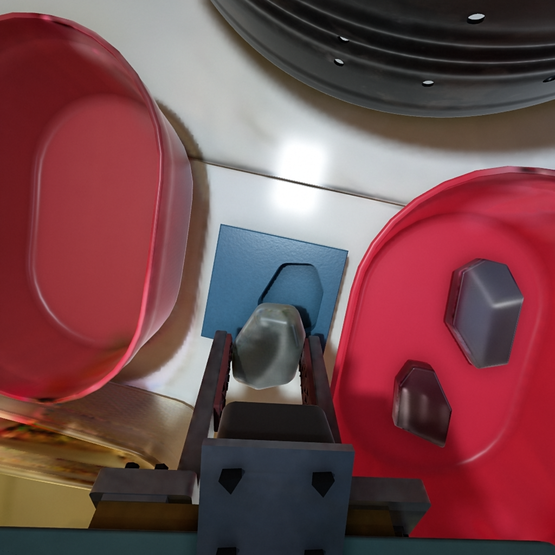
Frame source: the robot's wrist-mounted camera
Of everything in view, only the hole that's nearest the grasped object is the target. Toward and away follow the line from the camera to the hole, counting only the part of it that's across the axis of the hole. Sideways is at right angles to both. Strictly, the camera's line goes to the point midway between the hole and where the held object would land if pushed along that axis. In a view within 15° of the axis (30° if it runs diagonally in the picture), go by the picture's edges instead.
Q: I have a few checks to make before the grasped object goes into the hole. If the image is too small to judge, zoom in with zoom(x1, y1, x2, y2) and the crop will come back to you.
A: zoom(150, 190, 400, 440)
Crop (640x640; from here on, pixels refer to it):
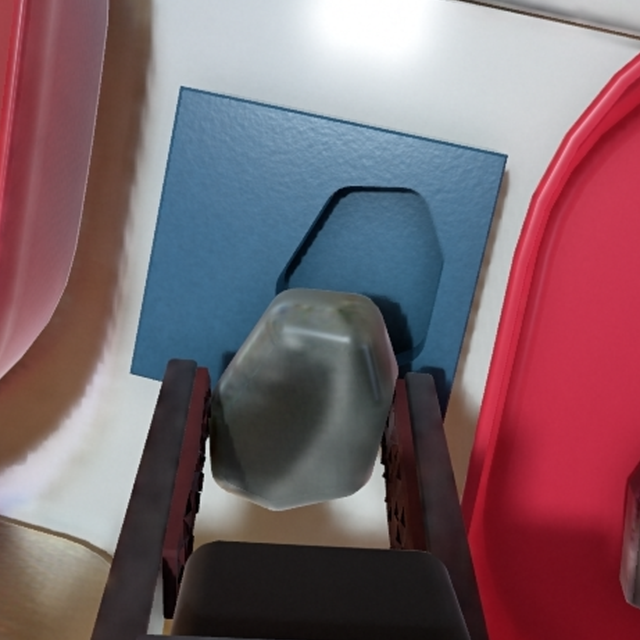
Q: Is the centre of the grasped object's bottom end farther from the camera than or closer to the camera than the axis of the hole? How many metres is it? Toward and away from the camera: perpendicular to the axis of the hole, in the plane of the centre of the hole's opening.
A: 0.0174 m farther
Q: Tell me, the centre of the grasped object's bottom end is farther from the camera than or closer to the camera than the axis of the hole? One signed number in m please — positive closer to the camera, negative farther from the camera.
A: -0.0174
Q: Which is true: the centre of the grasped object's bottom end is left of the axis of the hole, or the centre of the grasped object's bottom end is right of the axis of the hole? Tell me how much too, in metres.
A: 0.0003 m left
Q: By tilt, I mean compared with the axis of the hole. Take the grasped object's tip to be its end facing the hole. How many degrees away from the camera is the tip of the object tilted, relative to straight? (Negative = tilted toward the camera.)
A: -12.5°
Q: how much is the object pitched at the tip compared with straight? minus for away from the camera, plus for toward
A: +12.5°
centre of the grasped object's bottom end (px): (309,375)
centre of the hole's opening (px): (356,285)
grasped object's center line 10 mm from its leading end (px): (298,402)
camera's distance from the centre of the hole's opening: 17.5 cm
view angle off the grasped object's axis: 32.6°
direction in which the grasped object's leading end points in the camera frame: [0.20, -0.33, 0.92]
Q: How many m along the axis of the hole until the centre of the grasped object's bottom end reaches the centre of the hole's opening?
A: Can't tell exactly from nearly end-on: roughly 0.0060 to 0.0250 m. A look from the side would help.
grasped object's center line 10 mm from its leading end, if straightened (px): (301,392)
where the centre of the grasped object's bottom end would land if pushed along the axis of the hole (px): (320,353)
